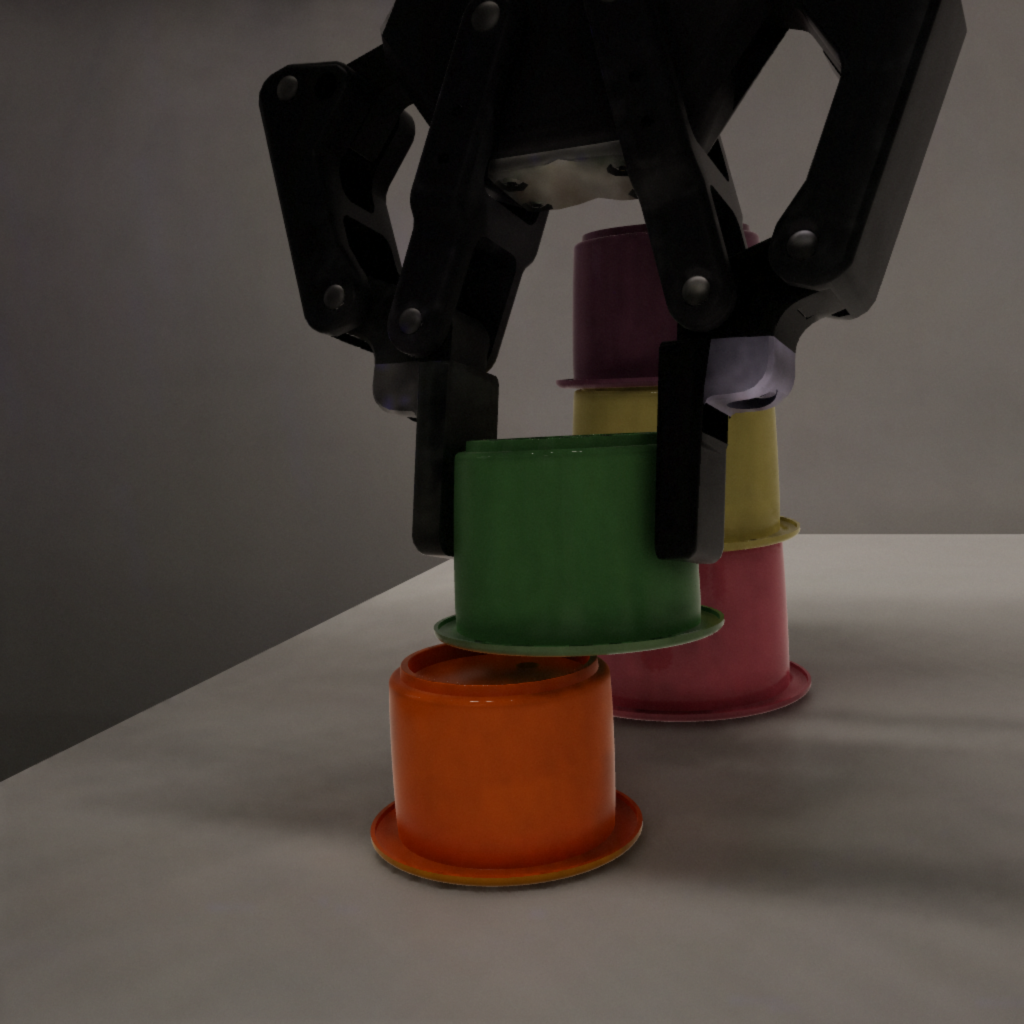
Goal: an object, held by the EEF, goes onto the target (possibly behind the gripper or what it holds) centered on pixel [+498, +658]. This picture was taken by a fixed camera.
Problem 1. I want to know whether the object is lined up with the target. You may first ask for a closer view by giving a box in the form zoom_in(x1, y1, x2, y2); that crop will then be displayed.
zoom_in(270, 300, 840, 870)
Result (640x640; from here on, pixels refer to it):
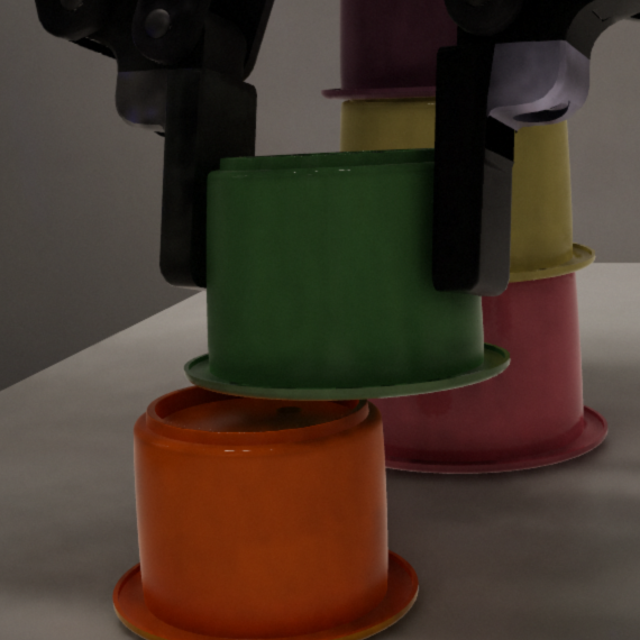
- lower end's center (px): (346, 371)
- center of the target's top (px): (256, 402)
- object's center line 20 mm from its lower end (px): (341, 253)
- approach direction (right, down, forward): [0.05, 0.99, 0.12]
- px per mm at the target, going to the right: 6.0
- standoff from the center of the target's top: 0.0033 m
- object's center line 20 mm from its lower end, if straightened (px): (341, 254)
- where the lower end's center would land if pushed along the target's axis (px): (347, 389)
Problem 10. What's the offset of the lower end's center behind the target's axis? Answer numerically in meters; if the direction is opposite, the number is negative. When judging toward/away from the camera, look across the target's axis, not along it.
0.0061
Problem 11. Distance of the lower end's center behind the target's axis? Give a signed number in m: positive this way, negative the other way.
0.0061
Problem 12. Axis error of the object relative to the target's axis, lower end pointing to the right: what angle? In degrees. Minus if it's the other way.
0
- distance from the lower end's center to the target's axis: 0.0164 m
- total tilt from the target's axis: 3°
